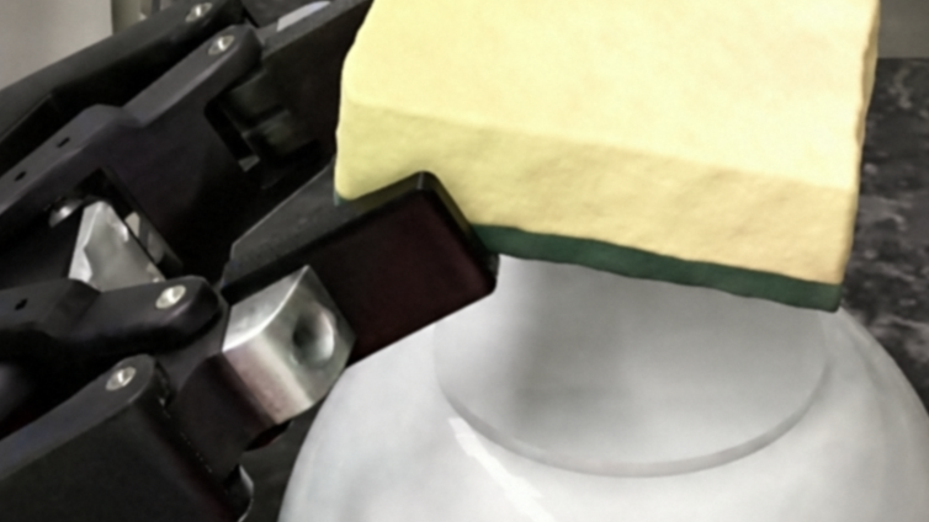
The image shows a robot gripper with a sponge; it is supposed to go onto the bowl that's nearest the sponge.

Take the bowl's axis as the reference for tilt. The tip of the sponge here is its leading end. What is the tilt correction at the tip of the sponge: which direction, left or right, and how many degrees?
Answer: Right, 6.6°

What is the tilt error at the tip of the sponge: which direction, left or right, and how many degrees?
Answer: Left, 6.6°

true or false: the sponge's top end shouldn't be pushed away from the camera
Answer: true

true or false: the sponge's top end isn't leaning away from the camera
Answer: false

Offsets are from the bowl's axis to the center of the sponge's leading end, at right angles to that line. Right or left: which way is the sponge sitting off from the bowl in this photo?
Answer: left

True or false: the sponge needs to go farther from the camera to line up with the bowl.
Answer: True

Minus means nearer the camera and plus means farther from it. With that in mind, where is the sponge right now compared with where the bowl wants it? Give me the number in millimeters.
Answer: -2.6 mm
